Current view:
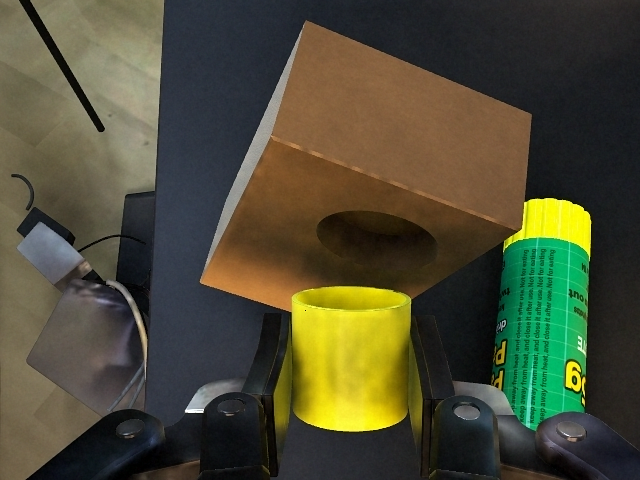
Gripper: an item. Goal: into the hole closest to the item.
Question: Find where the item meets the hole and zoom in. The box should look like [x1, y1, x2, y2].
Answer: [230, 130, 580, 480]
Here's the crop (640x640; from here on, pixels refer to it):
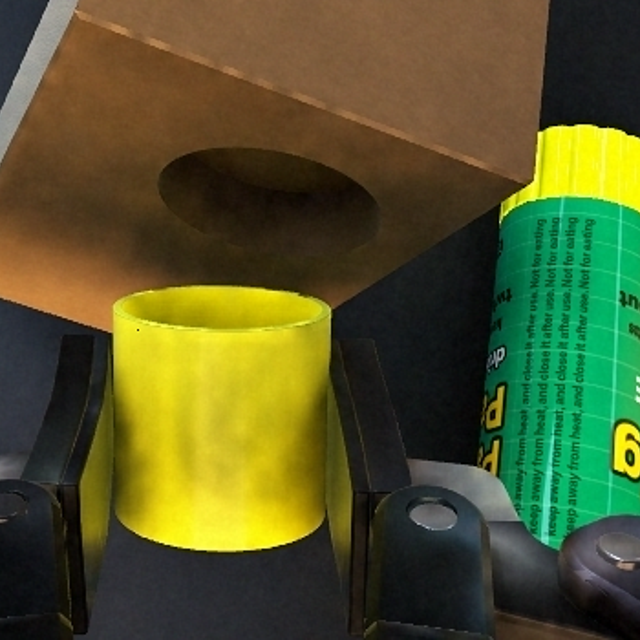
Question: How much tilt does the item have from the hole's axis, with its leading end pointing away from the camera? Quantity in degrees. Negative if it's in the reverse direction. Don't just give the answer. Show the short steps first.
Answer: If it were straight, the item would be seen about 69° from end-on
It's seen about 102° from end-on
Its tail end leans 102 - 69 = 33° farther from the camera, so its leading end points closer to the camera
Answer: -33
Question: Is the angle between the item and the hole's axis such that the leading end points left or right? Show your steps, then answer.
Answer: Leading end at (221, 305)
20 mm back along its center line: (220, 445)
If it were straight, that would be at (192, 445)
The difference has a component of 26.8 px right
At about 7.39 px/mm, that's 26.8 / 7.39 = 3.6 mm
Its tail end leans asin(3.6 / 20) = 10° that way, so its leading end points left
Answer: Left
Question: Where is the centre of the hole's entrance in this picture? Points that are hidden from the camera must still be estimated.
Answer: (268, 205)
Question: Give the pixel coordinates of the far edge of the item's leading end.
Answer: (214, 285)
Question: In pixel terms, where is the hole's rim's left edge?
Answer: (157, 183)
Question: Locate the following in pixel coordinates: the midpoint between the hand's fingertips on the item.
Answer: (219, 396)
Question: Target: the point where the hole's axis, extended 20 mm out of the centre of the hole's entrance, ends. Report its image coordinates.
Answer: (243, 332)
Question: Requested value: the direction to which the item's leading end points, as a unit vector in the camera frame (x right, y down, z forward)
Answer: [0.00, -0.99, -0.12]
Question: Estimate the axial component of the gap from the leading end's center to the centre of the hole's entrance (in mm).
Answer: 17.4 mm
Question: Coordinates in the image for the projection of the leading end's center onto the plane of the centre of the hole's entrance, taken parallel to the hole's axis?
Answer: (244, 196)
